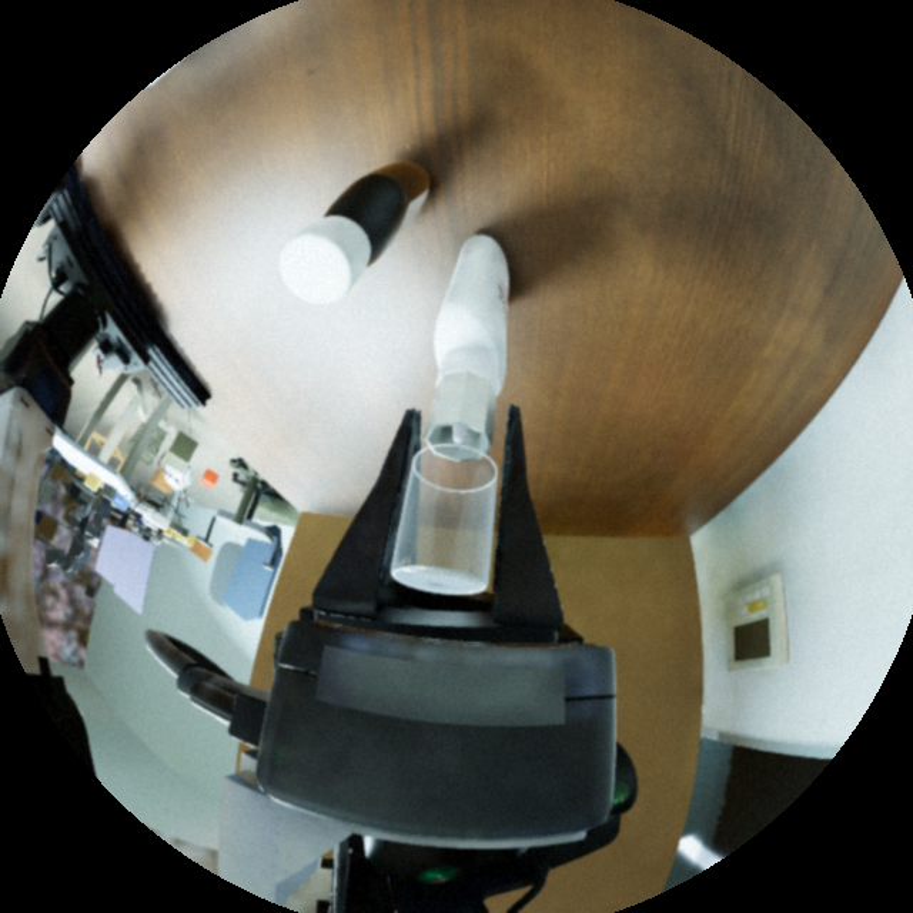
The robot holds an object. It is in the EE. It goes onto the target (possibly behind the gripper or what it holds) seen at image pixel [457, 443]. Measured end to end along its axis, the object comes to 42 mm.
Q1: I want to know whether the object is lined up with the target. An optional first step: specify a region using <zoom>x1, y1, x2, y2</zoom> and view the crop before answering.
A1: <zoom>280, 390, 550, 660</zoom>
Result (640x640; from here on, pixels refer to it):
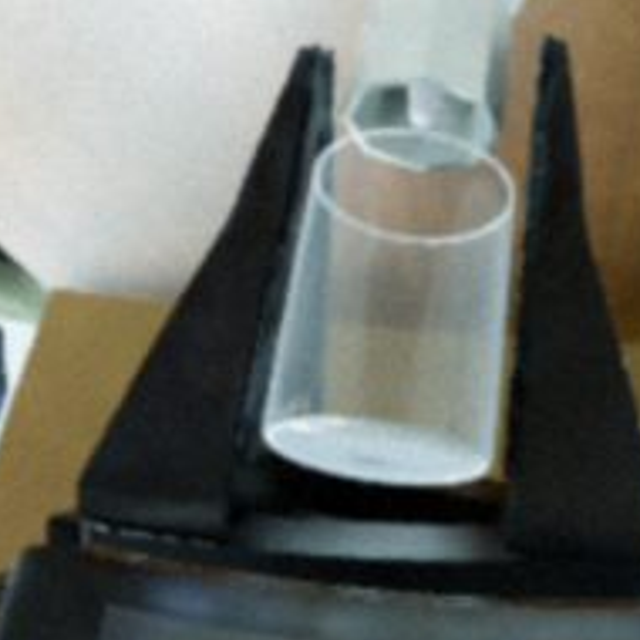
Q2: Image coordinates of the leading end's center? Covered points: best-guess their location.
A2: (413, 189)
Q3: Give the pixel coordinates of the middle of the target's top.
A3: (420, 127)
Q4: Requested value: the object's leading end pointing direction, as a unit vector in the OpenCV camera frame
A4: [0.12, -0.81, 0.57]
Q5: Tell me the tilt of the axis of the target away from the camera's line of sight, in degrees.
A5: 55°
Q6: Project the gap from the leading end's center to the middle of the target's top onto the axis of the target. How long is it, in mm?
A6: 10.0 mm
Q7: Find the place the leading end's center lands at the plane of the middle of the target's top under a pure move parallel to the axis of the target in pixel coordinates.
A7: (422, 135)
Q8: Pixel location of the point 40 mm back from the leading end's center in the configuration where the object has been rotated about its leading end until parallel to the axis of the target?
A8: (373, 449)
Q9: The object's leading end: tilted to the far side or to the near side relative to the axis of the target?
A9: Far side
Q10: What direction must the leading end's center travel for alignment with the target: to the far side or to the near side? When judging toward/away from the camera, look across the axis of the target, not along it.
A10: Near side
